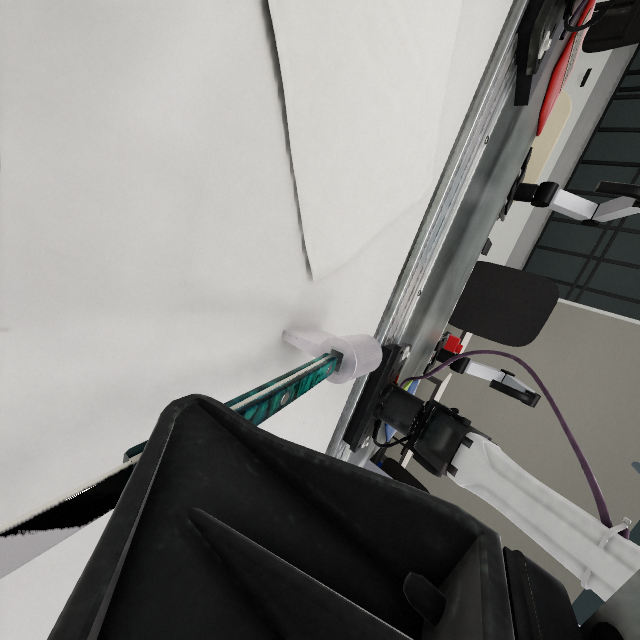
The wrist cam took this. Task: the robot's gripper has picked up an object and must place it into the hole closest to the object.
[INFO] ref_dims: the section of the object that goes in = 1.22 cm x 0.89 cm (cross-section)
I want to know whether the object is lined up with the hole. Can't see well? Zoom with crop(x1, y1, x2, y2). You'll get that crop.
crop(280, 300, 380, 400)
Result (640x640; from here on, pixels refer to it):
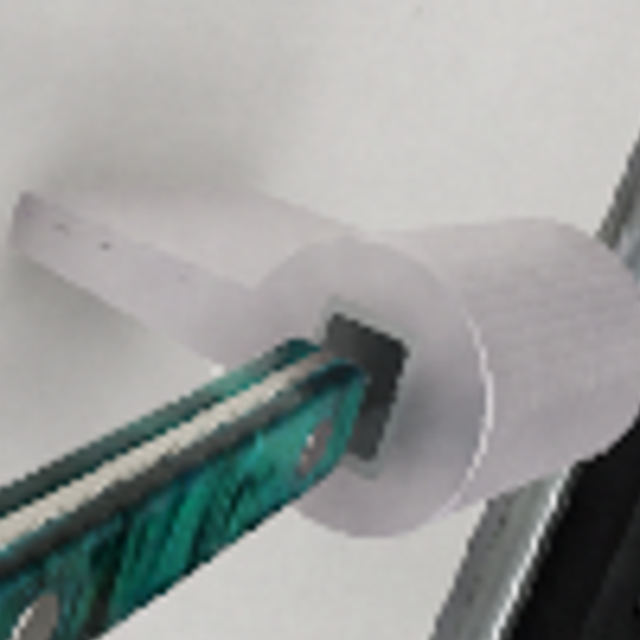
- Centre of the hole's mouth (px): (352, 387)
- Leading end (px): (327, 396)
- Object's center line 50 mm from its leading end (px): (41, 561)
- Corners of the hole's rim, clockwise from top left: (331, 308), (410, 346), (373, 466), (296, 425)
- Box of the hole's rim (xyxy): [296, 308, 410, 466]
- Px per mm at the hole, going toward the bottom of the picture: 10.1
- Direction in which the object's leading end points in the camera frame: [0.46, -0.10, 0.88]
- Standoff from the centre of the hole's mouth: 2.6 mm
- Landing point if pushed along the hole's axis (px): (340, 393)

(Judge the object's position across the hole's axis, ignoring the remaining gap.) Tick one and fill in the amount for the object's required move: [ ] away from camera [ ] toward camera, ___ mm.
Toward camera, 1.5 mm

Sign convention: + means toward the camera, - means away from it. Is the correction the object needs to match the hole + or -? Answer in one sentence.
The correction is +.

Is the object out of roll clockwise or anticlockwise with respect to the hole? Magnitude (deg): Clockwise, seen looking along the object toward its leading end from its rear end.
Clockwise, 3°

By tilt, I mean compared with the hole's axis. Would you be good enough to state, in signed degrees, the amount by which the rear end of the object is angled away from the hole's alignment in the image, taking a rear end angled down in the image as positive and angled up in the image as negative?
+7°

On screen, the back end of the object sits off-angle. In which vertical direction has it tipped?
Down

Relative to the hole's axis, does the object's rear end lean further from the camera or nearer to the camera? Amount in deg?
Nearer, 5°

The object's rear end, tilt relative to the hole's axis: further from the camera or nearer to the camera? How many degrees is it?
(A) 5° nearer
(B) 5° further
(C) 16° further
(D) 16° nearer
A
